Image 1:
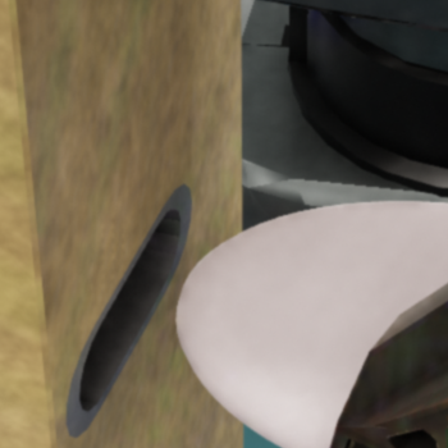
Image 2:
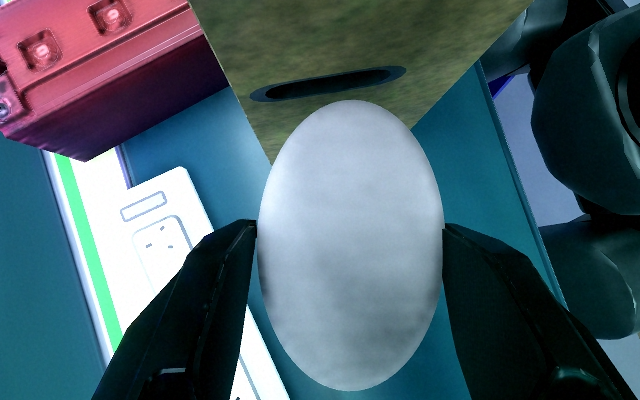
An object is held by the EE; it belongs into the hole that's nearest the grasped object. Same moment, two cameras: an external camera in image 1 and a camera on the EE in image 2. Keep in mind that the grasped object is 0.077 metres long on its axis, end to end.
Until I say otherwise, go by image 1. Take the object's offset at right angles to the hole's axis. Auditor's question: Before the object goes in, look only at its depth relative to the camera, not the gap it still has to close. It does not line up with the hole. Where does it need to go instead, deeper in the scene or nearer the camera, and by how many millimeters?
Nearer the camera, 2.4 mm
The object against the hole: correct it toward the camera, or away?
toward the camera
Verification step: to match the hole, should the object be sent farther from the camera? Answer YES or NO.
NO
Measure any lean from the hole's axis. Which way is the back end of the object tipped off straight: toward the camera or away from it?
The back end is tipped toward the camera.
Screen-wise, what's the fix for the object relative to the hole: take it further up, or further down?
Take it further down on the screen.
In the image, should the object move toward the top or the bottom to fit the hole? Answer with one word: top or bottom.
bottom
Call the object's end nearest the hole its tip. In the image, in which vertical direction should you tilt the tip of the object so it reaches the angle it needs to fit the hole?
Down
